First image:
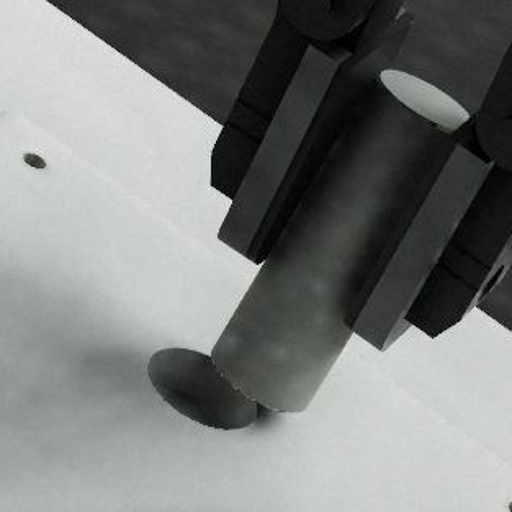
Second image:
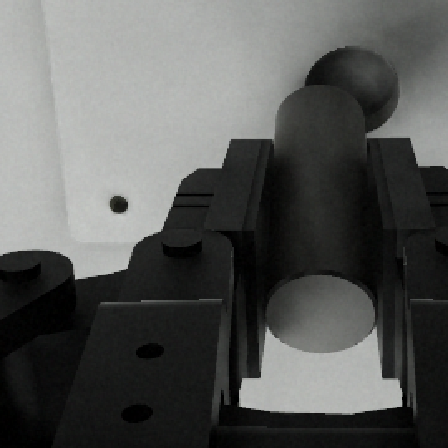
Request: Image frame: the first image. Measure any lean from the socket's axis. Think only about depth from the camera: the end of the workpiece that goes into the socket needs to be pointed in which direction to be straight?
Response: Away from the camera
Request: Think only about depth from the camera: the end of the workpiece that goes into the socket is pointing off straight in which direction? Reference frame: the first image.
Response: Toward the camera
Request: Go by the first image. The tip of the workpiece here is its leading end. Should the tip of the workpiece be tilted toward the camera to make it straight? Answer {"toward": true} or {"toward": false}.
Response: {"toward": false}
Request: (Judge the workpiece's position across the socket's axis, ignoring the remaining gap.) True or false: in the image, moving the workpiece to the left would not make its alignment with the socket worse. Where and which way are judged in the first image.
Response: True
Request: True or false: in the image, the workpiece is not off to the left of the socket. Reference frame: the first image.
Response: True
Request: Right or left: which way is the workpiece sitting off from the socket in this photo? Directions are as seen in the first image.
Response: right
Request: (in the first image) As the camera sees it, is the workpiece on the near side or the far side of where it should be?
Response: the far side
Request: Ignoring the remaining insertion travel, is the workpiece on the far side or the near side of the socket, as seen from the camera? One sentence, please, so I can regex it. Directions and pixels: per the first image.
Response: It is on the far side.
